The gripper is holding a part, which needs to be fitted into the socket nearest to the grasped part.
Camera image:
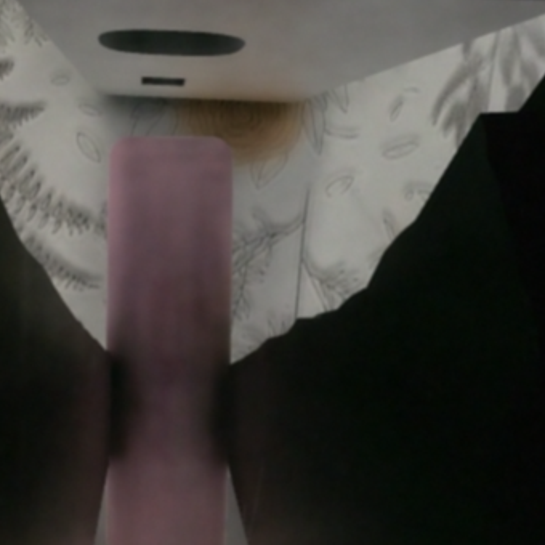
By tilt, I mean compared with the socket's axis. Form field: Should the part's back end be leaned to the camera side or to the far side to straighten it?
The back end should be leaned 3.7° to the camera side.
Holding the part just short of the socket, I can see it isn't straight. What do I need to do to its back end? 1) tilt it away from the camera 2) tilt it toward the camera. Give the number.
2
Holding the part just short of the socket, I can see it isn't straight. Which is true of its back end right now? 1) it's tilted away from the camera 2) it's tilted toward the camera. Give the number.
1
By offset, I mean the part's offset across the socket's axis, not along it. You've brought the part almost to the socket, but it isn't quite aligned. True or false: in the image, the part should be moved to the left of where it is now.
True
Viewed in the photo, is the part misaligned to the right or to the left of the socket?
Right
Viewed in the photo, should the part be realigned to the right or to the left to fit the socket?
Left
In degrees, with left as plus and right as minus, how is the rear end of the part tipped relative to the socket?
-1.9°
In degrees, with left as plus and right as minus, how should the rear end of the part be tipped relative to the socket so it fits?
+1.9°
